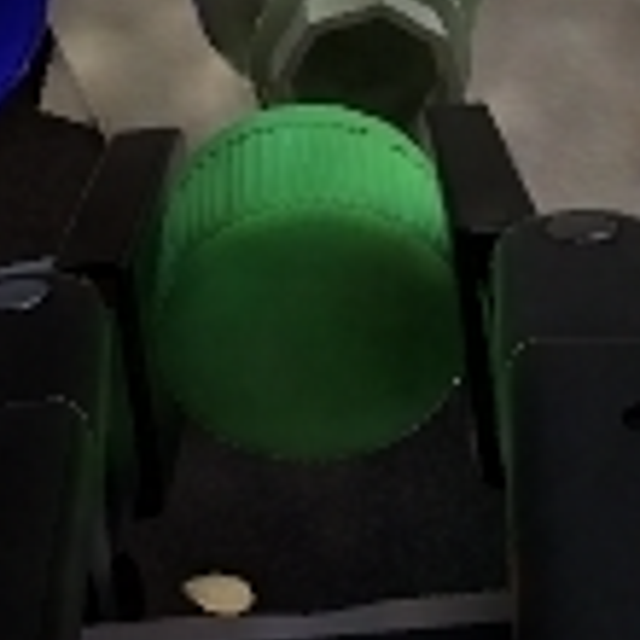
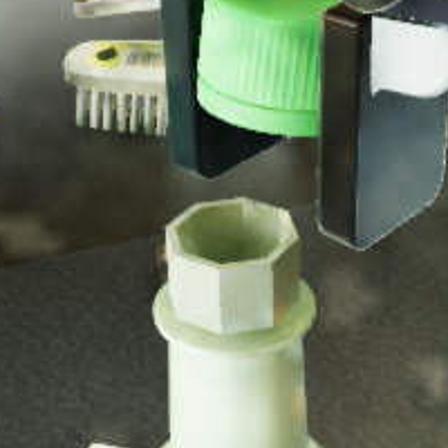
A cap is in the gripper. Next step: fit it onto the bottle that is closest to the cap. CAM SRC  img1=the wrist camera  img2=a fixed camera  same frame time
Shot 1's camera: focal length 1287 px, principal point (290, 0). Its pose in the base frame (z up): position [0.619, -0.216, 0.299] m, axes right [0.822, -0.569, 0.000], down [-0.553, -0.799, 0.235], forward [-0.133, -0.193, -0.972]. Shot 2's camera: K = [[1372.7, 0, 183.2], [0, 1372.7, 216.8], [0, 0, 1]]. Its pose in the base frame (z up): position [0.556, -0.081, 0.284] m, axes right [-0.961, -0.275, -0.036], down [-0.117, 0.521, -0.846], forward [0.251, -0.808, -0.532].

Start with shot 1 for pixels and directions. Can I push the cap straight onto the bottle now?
Not yet. Swing the cap's rear end 9° nearer to the camera, pivoting on its leading end. Move the cap 7.5 mm to the right and 4.3 mm nearer to the camera. Then slide it straight on.
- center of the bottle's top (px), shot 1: (369, 97)
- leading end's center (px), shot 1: (307, 232)
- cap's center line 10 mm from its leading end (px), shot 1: (311, 298)
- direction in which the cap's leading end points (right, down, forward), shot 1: [-0.02, -0.38, 0.92]
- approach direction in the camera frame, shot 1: [0.00, -0.23, 0.97]
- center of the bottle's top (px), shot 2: (231, 231)
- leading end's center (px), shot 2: (286, 102)
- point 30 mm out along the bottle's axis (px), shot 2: (227, 57)
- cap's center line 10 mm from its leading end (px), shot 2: (293, 36)
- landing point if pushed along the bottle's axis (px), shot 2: (285, 237)
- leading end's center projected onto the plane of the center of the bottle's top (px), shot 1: (304, 143)

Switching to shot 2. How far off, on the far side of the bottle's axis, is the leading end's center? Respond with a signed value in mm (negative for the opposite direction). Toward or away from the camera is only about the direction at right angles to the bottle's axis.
-1.8
